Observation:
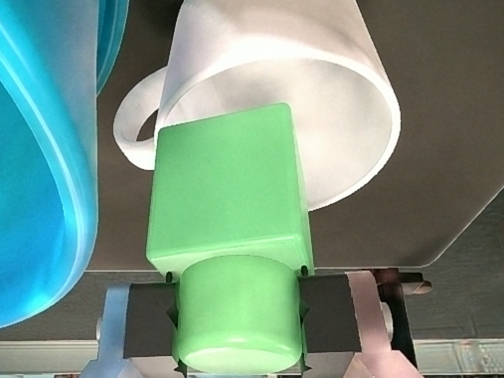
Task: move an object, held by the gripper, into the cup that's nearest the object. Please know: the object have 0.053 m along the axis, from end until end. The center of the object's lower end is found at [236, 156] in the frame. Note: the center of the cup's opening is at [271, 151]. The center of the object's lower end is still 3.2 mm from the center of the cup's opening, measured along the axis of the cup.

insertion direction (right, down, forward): [0.01, -0.88, 0.47]
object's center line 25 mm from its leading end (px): [237, 241]
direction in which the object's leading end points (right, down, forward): [0.03, -0.87, 0.49]
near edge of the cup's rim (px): [271, 57]
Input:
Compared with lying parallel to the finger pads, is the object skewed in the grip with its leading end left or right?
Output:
right
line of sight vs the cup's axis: 51 deg
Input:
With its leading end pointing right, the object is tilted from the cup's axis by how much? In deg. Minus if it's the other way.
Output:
1
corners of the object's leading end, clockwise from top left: [155, 126], [289, 97], [305, 182], [196, 199]
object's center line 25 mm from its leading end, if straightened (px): [238, 242]
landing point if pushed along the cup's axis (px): [235, 146]
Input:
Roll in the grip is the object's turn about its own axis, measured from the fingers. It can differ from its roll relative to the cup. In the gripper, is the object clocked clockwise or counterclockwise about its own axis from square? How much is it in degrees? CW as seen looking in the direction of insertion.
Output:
10 deg counterclockwise
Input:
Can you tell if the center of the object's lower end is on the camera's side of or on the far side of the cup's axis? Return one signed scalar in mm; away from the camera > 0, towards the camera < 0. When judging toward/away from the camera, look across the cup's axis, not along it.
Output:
-3.2
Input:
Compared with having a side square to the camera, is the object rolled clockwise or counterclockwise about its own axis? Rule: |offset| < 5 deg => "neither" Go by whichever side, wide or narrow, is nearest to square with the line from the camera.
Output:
counterclockwise
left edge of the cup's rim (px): [161, 160]
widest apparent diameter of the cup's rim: 232 px
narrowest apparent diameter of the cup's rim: 152 px
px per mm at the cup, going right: 3.8
